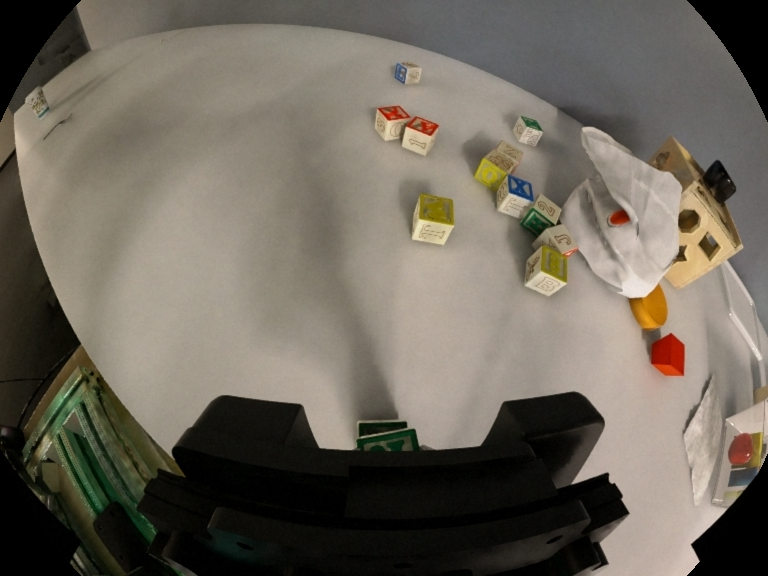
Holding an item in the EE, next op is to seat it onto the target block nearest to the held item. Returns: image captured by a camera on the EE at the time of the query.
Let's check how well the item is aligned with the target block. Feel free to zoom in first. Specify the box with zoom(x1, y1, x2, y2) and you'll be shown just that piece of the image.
zoom(330, 390, 460, 520)
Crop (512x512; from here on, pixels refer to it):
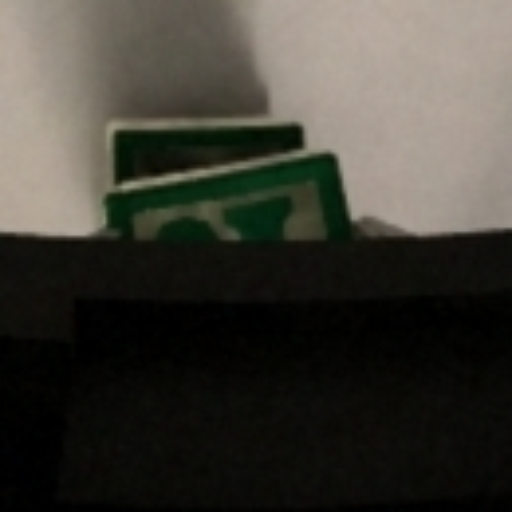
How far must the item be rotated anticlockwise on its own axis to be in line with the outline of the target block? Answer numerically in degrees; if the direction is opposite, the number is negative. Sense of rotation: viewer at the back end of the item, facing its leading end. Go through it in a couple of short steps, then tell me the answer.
Across its leading end, its midline runs from [138, 276] to [338, 239]
Matched to the target block, that would run from [136, 262] to [340, 254]
So it's rolled about 9° anticlockwise
=> -9
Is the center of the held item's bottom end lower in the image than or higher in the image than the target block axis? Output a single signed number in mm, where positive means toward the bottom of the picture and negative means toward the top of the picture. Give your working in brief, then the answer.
Leading end at [238, 259], target block at [212, 220]
Gap along the axis ≈ 3.5 mm
Pushed straight on, it lands at [235, 256]
Its miss has a component of 36.2 px toward the bottom of the picture
Scale that way ≈ 6.22 px/mm
Offset = 36.2 / 6.22 = 5.8 mm
=> 5.8
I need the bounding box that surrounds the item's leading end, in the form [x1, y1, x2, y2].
[120, 146, 358, 368]
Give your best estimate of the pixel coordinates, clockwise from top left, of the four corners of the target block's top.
[110, 128], [306, 121], [313, 306], [116, 316]
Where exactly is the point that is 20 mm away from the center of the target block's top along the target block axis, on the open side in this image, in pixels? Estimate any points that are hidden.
[229, 238]
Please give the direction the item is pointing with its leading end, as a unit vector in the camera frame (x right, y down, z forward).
[0.01, 0.45, 0.89]
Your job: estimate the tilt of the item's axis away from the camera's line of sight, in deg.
7°
